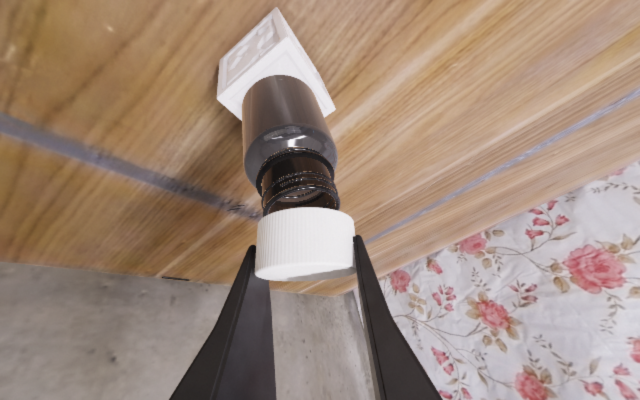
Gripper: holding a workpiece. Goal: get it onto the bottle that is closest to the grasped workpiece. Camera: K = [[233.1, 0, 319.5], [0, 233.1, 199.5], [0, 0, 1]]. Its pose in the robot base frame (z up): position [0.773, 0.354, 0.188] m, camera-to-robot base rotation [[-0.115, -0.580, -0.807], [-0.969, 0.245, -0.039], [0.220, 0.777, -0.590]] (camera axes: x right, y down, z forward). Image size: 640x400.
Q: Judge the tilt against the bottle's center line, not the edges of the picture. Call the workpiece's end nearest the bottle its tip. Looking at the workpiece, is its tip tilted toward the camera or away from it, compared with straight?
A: toward

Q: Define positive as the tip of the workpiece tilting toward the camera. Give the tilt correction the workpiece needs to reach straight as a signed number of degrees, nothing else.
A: -11

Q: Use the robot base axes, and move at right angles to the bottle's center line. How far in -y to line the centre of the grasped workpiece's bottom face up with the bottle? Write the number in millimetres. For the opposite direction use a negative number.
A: 0

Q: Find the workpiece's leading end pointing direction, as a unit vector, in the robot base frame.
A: [0.17, -0.19, -0.97]

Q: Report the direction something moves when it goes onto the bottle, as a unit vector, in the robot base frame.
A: [0.00, 0.00, -1.00]
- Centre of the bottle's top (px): [303, 213]
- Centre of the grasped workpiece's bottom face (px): [306, 226]
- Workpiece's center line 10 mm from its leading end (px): [306, 251]
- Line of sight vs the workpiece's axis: 70°
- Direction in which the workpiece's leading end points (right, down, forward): [-0.05, -0.90, 0.44]
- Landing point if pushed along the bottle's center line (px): [302, 210]
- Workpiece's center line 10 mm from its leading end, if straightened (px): [311, 249]
